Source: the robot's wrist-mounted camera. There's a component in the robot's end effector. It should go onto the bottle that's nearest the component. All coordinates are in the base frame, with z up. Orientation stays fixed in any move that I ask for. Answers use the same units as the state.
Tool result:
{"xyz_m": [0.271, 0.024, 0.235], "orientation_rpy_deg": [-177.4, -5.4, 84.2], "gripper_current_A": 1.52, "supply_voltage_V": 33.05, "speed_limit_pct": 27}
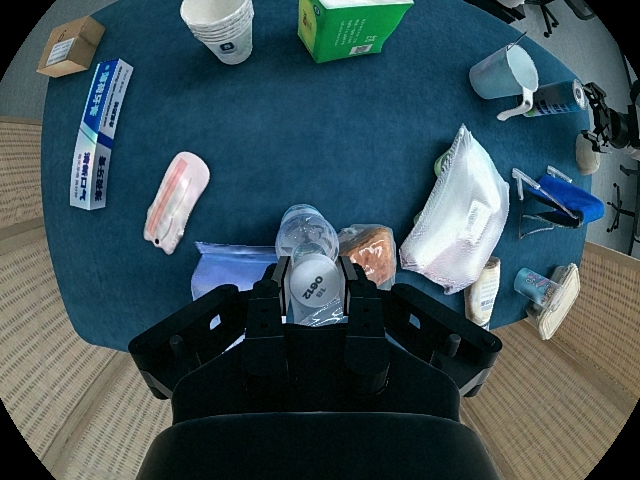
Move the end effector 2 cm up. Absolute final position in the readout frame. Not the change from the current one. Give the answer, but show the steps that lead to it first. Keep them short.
Now at [0.271, 0.024, 0.235]
Move by [0.000, 0.000, 0.020]
x: 0.271 + 0.000 = 0.271
y: 0.024 + 0.000 = 0.024
z: 0.235 + 0.020 = 0.255
Answer: [0.271, 0.024, 0.255]
